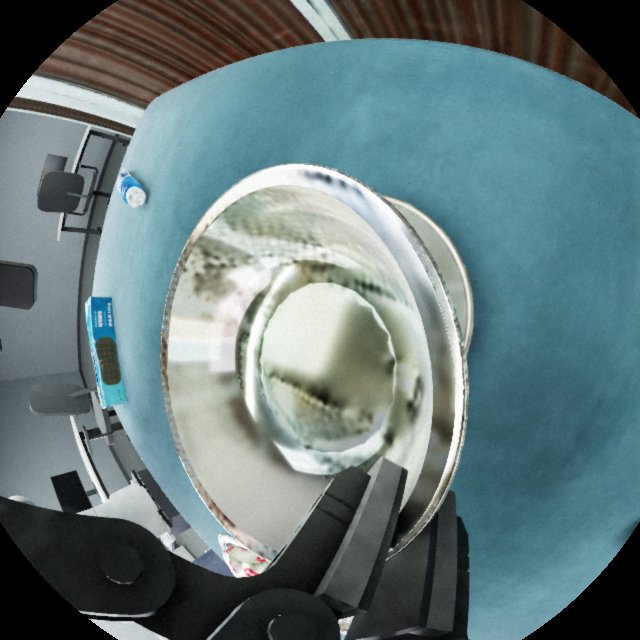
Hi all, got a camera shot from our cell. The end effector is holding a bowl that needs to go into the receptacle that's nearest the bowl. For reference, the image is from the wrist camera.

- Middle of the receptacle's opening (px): (340, 313)
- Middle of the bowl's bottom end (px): (316, 369)
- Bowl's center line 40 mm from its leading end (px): (233, 380)
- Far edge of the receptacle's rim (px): (255, 337)
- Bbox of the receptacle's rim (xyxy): [253, 196, 465, 427]
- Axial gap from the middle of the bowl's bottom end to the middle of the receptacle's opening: 34.8 mm
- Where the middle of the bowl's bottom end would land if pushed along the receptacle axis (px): (349, 355)
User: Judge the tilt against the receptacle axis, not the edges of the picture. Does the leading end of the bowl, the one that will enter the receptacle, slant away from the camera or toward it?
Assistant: toward
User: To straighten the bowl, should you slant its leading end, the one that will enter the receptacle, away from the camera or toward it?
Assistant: away
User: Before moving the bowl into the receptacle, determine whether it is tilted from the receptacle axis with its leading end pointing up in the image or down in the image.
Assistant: Down
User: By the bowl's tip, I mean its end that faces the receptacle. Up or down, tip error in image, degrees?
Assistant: Down 7.7°
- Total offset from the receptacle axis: 22.7 mm
